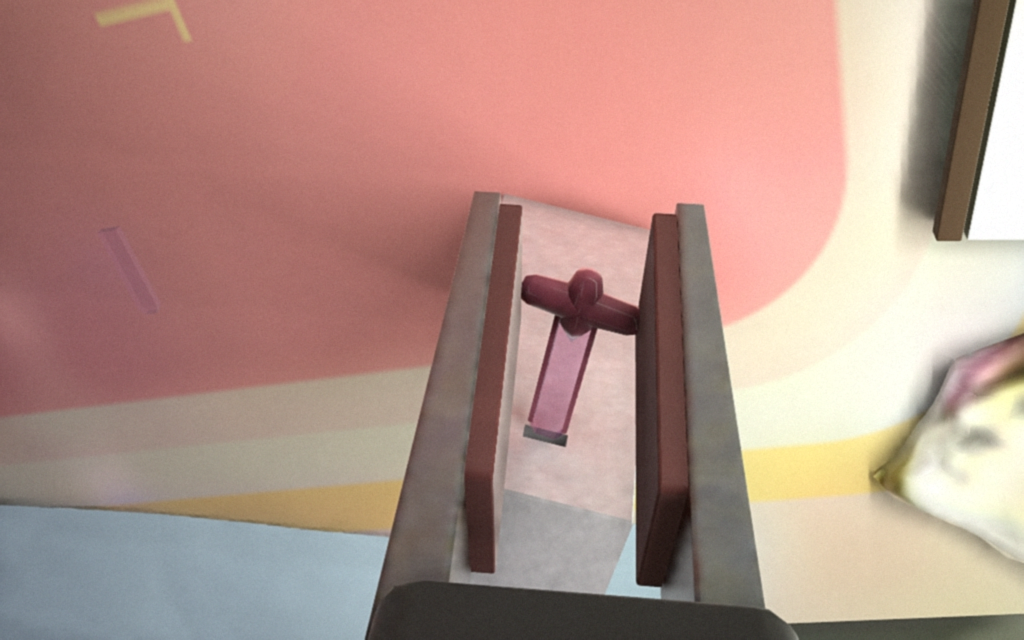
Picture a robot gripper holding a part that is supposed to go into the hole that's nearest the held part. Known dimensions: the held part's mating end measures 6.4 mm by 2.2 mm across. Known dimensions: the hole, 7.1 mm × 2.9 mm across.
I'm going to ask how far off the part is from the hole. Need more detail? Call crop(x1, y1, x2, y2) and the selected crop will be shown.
crop(460, 260, 710, 510)
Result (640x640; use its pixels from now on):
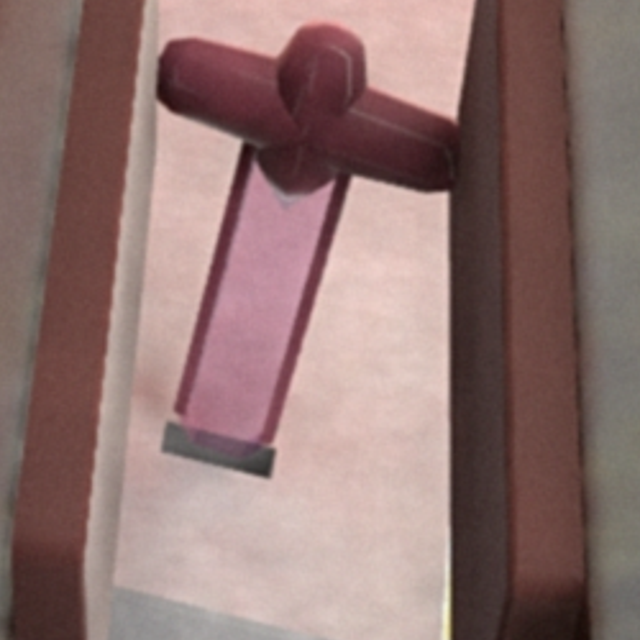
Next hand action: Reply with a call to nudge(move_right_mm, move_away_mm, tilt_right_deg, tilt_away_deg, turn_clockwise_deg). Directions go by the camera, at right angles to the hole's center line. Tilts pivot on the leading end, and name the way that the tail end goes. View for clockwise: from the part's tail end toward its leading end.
nudge(0.1, 0.1, 1, 0, -7)
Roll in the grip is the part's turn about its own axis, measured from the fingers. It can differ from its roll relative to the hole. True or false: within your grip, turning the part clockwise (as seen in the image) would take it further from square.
True
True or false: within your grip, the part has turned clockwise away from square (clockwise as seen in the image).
True
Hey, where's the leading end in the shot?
[220, 441]
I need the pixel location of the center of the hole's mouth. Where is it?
[218, 450]
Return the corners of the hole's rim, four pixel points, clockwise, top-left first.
[166, 420], [276, 448], [271, 479], [160, 451]
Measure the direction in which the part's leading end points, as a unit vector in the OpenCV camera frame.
[-0.18, 0.79, 0.59]
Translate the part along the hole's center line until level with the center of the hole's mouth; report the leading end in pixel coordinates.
[217, 450]
